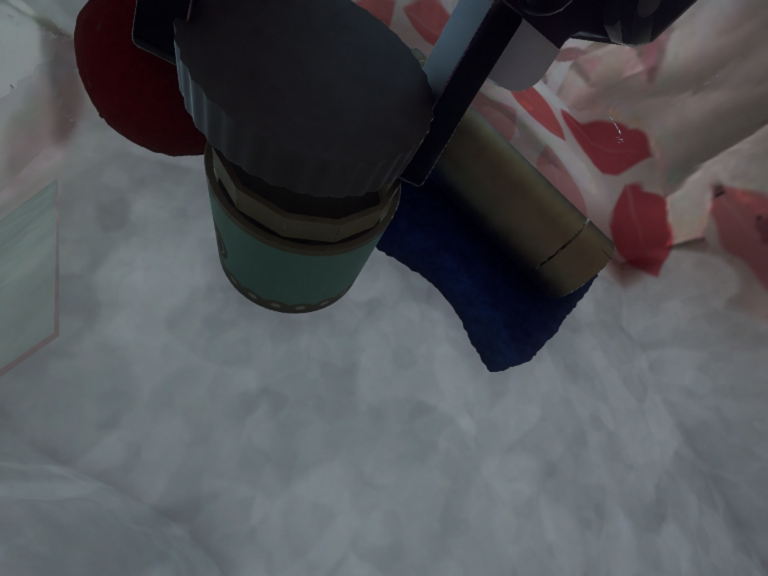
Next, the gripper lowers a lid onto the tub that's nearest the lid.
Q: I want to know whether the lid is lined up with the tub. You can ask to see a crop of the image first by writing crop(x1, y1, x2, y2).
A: crop(80, 0, 470, 390)
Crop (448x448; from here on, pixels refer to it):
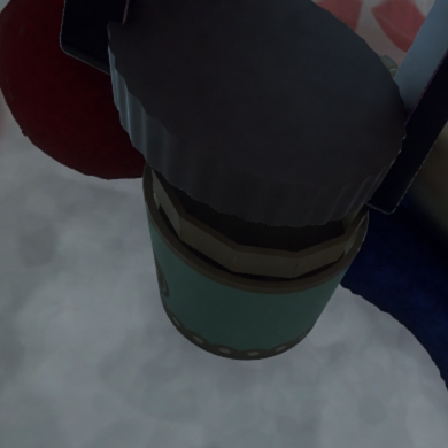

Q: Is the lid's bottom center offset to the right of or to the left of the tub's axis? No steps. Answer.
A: left

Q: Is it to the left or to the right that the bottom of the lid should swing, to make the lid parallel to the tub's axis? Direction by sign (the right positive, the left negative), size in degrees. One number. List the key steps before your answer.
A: Bottom at [264, 117]
10 mm back along its center line: [276, 67]
If it were straight, that would be at [272, 67]
The difference has a component of 3.7 px to the right
At about 6.42 px/mm, that's 3.7 / 6.42 = 0.6 mm
Its upper end leans asin(0.6 / 10) = 3° that way, so its bottom points to the left
Final answer: 3

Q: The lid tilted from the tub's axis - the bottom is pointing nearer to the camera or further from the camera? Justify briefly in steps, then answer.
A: If it were straight, the lid would be seen about 49° from end-on
It's seen about 51° from end-on
Its upper end leans 51 - 49 = 2° further from the camera, so its bottom points nearer to the camera
Final answer: nearer

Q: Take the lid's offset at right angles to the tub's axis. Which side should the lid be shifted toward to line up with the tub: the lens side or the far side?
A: the lens side

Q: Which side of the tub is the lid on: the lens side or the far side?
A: the far side

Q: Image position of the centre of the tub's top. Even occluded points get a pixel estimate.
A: [270, 165]

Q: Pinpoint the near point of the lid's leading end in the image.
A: [244, 221]

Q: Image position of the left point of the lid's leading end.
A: [119, 66]

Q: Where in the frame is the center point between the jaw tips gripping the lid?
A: [248, 146]

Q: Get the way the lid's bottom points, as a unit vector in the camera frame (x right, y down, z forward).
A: [-0.36, 0.40, 0.84]

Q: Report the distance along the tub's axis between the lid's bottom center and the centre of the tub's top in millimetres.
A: 6.8 mm

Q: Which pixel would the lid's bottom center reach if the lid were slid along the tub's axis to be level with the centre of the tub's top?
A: [259, 145]
